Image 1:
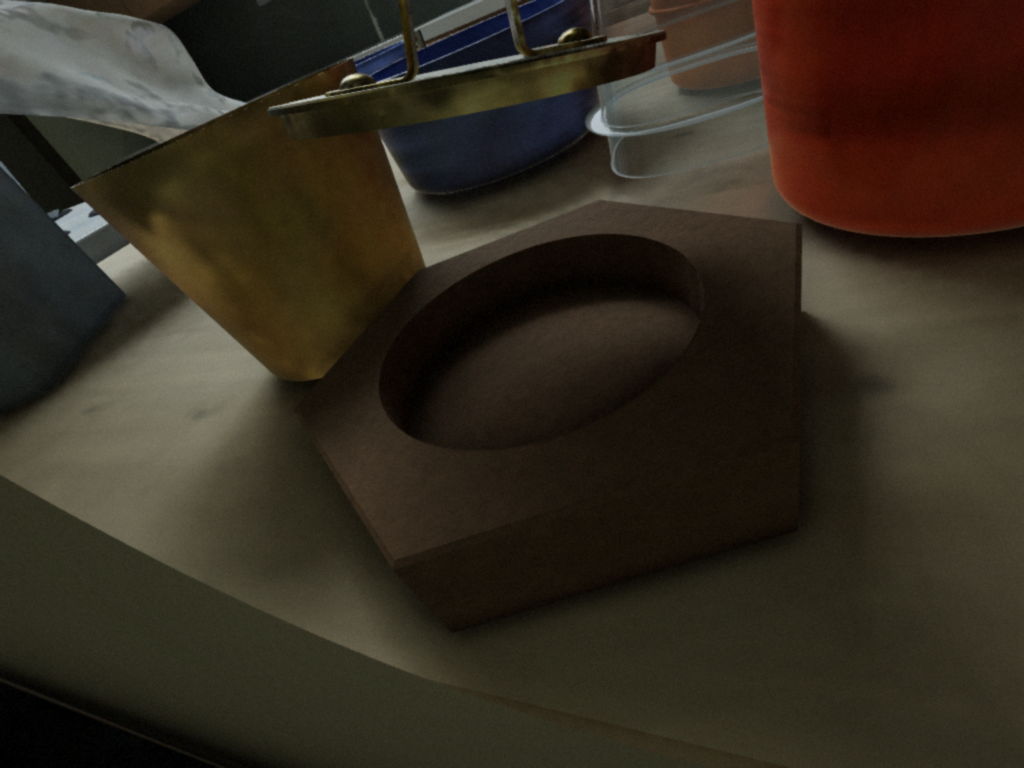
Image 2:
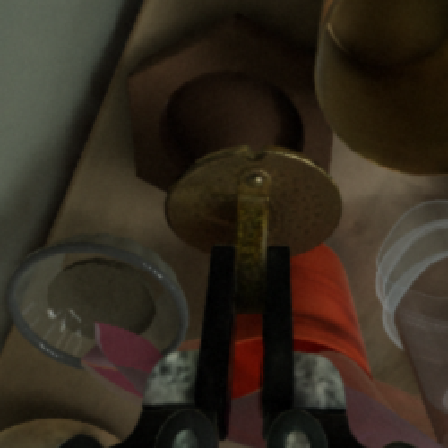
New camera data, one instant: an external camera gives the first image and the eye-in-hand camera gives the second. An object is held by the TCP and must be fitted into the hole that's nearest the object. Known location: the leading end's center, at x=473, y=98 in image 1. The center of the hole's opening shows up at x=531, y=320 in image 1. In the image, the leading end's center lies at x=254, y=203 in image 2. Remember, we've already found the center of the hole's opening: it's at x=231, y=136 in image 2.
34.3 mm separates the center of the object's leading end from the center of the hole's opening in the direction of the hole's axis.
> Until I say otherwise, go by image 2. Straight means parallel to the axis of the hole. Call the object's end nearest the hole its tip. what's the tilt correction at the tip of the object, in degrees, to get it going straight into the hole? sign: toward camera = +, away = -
-10°
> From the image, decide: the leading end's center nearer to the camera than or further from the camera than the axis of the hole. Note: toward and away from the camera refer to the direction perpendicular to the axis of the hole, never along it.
Further
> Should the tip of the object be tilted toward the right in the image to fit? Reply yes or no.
yes
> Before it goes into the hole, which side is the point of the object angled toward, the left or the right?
It's angled toward the left.
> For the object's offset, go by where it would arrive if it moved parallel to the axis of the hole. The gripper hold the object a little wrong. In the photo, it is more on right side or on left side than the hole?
Right side
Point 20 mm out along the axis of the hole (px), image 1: x=491, y=216
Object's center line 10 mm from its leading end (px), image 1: x=459, y=20
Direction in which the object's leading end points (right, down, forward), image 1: [0.16, 0.83, 0.54]
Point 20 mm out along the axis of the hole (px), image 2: x=225, y=167
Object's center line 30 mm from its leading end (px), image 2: x=256, y=294
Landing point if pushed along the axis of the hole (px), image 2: x=259, y=144
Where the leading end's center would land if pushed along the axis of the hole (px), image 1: x=539, y=284
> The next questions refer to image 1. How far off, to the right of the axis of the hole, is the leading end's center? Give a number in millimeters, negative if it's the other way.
3.7
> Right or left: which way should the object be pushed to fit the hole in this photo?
It should be pushed to the left.
